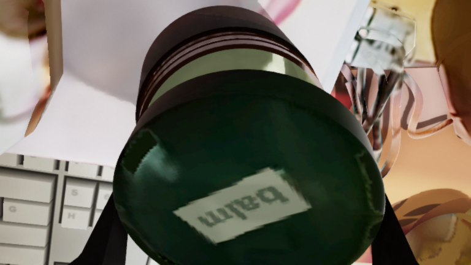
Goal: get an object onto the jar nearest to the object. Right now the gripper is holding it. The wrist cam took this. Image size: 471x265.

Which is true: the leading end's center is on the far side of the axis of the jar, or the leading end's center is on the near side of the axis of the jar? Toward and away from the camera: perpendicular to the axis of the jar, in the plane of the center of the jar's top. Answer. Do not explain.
Far side
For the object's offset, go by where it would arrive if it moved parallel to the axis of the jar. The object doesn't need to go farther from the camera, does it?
No, it doesn't.
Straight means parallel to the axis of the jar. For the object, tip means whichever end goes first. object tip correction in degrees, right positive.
-14
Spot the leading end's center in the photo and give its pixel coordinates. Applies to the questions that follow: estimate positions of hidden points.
x=248, y=180
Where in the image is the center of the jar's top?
x=237, y=138
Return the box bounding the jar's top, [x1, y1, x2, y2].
[137, 44, 330, 211]
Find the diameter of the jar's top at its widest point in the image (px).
195
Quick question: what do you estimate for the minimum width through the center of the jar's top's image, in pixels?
164
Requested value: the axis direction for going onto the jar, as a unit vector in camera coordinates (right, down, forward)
[-0.15, -0.51, 0.84]
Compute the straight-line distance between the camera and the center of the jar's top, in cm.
14.3 cm
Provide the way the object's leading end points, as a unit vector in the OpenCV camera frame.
[0.09, -0.56, 0.82]
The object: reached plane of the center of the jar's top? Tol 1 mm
No
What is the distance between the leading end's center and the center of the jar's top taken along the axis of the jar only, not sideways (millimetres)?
21
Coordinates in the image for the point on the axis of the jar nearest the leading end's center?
x=247, y=172
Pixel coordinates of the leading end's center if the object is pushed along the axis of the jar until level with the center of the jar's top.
x=238, y=146
